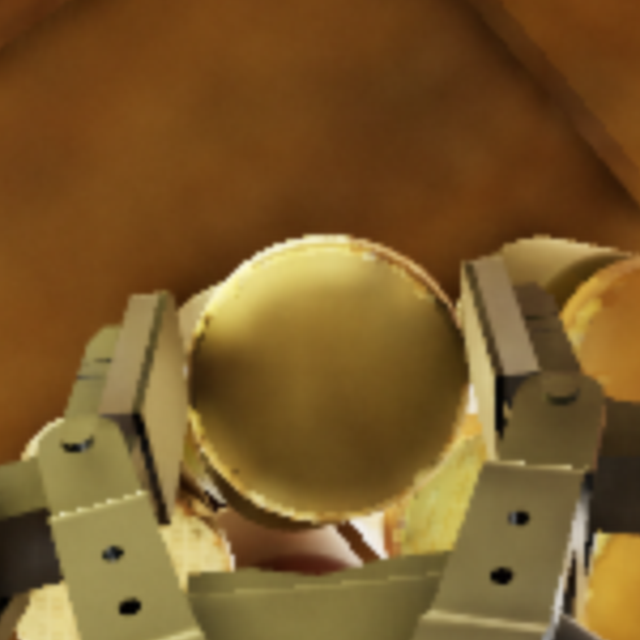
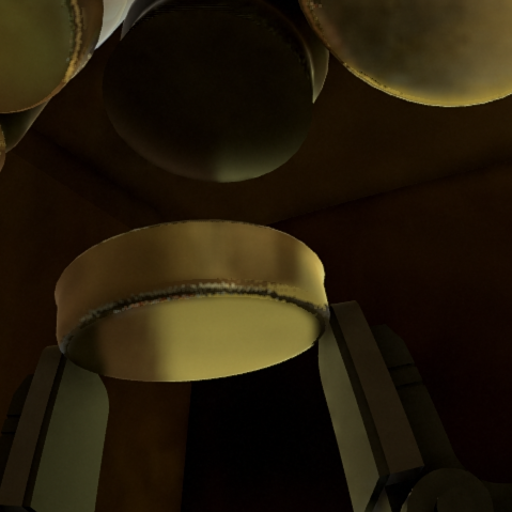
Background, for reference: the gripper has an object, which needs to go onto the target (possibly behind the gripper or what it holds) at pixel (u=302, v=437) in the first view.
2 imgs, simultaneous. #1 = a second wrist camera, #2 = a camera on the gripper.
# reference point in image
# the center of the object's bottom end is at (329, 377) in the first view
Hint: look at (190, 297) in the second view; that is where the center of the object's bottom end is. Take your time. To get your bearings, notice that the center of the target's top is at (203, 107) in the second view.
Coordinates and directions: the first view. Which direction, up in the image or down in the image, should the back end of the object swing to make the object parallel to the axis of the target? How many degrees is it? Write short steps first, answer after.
Leading end at (329, 377)
10 mm back along its center line: (327, 385)
If it were straight, that would be at (343, 388)
The difference has a component of 4.0 px up in the image
At about 5.64 px/mm, that's 4.0 / 5.64 = 0.7 mm
Its back end leans asin(0.7 / 10) = 4° that way, so its leading end points down in the image
Answer: 4° down

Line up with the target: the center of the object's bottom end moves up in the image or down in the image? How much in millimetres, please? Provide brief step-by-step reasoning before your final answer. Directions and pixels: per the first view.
Leading end at (329, 377), target at (302, 437)
Gap along the axis ≈ 32.3 mm
Pushed straight on, it lands at (291, 345)
Its miss has a component of 93.1 px up in the image
Scale that way ≈ 4.59 px/mm
Offset = 93.1 / 4.59 = 20.3 mm
Answer: 20.3 mm down

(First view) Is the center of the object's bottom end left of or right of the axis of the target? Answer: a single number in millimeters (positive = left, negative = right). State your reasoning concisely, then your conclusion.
Leading end at (329, 377), target at (302, 437)
Gap along the axis ≈ 32.3 mm
Pushed straight on, it lands at (291, 345)
Its miss has a component of 11.9 px left
Scale that way ≈ 4.64 px/mm
Offset = 11.9 / 4.64 = 2.6 mm
Answer: 2.6

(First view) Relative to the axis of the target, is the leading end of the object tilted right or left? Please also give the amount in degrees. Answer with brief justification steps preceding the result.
Leading end at (329, 377)
10 mm back along its center line: (327, 385)
If it were straight, that would be at (343, 388)
The difference has a component of 15.4 px left
At about 5.64 px/mm, that's 15.4 / 5.64 = 2.7 mm
Its back end leans asin(2.7 / 10) = 16° that way, so its leading end points right
Answer: 16° right

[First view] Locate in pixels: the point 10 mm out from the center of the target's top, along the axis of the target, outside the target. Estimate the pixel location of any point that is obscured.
(313, 450)

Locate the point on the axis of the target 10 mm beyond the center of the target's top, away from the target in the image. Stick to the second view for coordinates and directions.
(193, 137)

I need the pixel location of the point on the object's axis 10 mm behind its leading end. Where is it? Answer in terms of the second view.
(195, 347)

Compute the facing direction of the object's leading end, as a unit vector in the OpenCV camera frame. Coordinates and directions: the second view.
[-0.10, -0.91, 0.40]

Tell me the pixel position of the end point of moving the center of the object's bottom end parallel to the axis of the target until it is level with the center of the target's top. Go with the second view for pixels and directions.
(218, 179)

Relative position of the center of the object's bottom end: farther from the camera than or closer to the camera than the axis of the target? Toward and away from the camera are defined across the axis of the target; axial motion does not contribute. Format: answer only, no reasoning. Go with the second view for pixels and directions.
farther

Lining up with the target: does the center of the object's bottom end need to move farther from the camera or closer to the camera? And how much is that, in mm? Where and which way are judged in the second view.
19.1 mm closer
